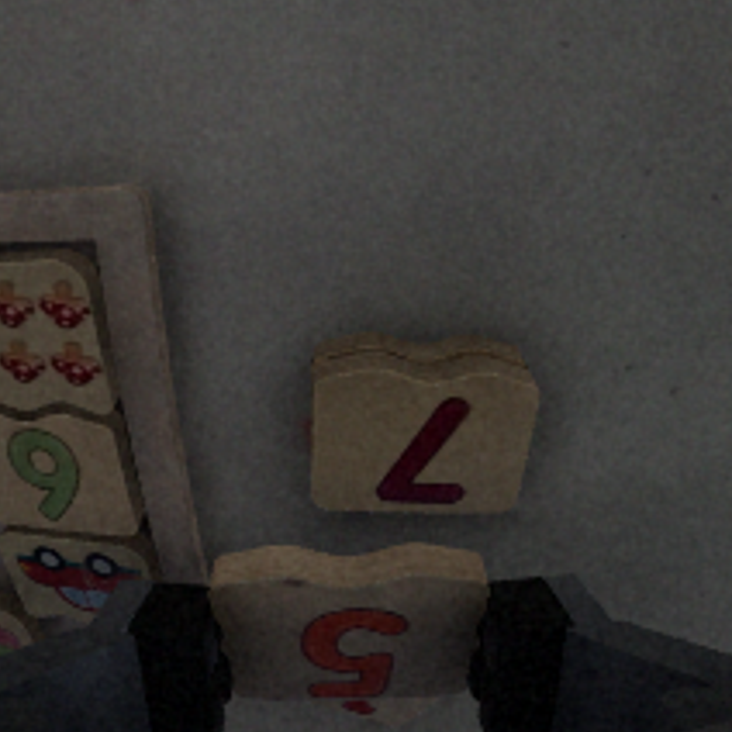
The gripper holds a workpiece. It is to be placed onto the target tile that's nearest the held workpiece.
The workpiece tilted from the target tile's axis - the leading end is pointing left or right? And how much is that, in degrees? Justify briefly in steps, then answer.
Leading end at (349, 614)
10 mm back along its center line: (350, 670)
If it were straight, that would be at (348, 671)
The difference has a component of 2.0 px right
At about 7.72 px/mm, that's 2.0 / 7.72 = 0.3 mm
Its rear end leans asin(0.3 / 10) = 2° that way, so its leading end points left
Answer: left, 2 deg
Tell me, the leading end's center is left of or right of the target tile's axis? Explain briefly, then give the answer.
Leading end at (349, 614), target tile at (422, 447)
Gap along the axis ≈ 24.5 mm
Pushed straight on, it lands at (350, 504)
Its miss has a component of 76.1 px left
Scale that way ≈ 6.07 px/mm
Offset = 76.1 / 6.07 = 12.5 mm
Answer: left
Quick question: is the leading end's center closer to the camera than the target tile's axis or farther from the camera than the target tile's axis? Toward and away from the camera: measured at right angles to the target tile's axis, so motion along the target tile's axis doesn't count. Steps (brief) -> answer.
Leading end at (349, 614), target tile at (422, 447)
Gap along the axis ≈ 24.5 mm
Pushed straight on, it lands at (350, 504)
Its miss has a component of 51.9 px farther from the camera
Scale that way ≈ 4.71 px/mm
Offset = 51.9 / 4.71 = 11.0 mm
Answer: farther
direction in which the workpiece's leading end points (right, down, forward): [-0.05, -0.38, 0.92]
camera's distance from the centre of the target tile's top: 10.4 cm
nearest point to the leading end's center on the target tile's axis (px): (438, 555)
